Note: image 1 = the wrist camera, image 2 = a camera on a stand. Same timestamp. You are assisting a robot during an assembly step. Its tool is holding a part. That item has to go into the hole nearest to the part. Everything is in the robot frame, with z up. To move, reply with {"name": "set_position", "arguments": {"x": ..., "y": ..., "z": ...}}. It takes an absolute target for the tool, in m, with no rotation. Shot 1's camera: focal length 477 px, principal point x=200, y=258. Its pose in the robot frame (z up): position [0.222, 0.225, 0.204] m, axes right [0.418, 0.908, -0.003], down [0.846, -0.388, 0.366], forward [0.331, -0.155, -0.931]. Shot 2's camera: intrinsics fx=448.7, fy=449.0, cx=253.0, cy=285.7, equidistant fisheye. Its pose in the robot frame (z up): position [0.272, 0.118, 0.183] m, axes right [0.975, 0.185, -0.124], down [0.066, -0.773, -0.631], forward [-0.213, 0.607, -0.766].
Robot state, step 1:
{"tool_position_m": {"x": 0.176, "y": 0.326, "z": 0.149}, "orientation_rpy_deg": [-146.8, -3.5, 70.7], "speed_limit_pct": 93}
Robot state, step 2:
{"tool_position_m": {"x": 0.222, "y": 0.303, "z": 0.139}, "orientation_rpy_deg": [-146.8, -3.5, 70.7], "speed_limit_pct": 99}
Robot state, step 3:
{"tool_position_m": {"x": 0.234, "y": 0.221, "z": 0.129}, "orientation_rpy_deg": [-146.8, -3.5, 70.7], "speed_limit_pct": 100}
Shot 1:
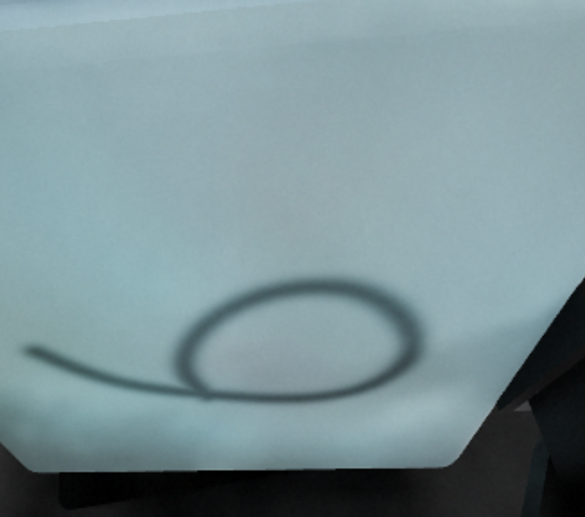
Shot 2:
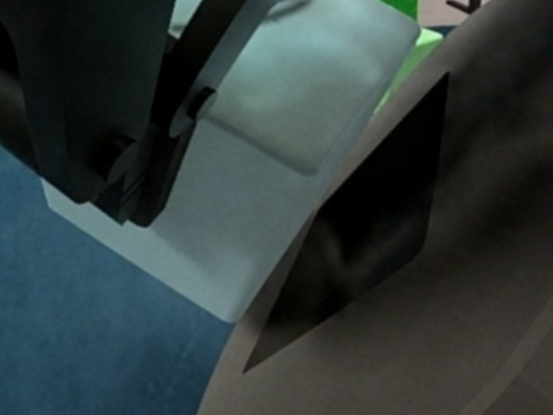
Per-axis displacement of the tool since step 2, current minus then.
{"x": 0.012, "y": -0.082, "z": -0.010}

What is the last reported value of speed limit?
100%
